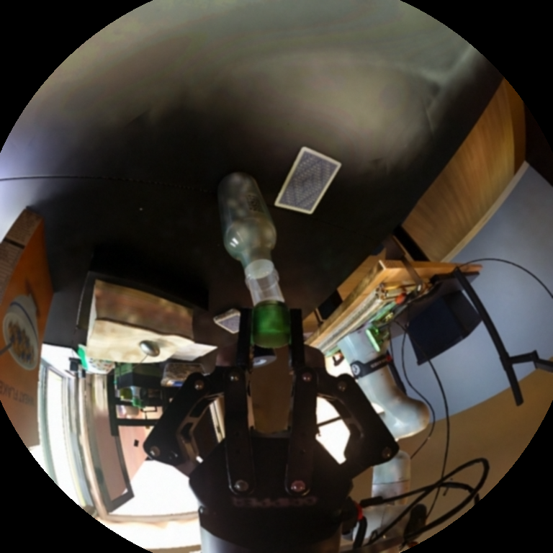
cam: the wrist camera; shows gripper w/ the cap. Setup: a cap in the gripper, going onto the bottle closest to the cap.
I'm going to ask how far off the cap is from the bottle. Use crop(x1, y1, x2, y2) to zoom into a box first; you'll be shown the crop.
crop(230, 260, 330, 360)
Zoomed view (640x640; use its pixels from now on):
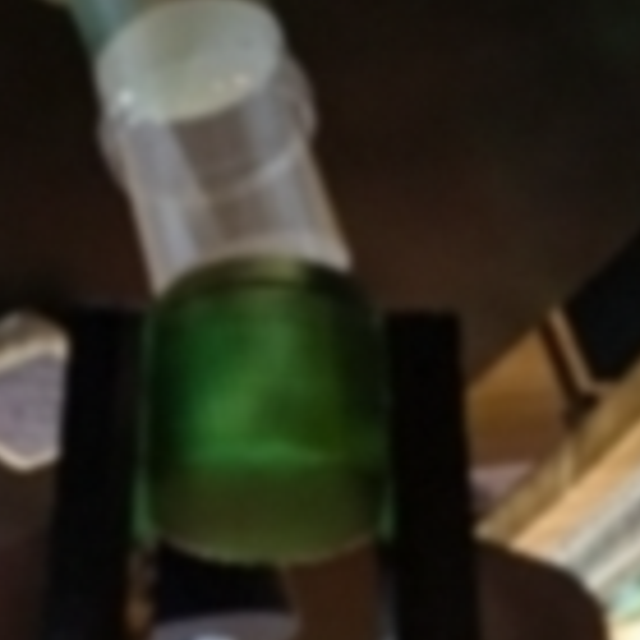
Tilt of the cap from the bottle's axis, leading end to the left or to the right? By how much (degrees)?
15 degrees right
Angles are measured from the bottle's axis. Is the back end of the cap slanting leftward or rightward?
It slants leftward.
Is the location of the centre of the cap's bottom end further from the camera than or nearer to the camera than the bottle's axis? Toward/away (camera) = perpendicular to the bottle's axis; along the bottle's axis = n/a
further
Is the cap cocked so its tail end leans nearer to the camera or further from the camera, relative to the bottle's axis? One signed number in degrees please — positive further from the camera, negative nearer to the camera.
-10
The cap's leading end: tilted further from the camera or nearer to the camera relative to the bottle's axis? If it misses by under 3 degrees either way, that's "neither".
further
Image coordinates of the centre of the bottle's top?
(255, 286)
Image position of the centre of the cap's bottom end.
(268, 325)
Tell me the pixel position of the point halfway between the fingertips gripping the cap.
(266, 349)
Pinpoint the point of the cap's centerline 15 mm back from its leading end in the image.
(265, 447)
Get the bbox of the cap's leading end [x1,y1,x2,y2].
[150, 253, 385, 388]
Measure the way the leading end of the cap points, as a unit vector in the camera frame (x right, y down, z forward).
[0.00, -0.71, 0.70]
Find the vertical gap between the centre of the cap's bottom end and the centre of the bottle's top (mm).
4
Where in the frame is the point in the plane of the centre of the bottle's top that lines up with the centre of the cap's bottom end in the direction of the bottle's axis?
(259, 295)
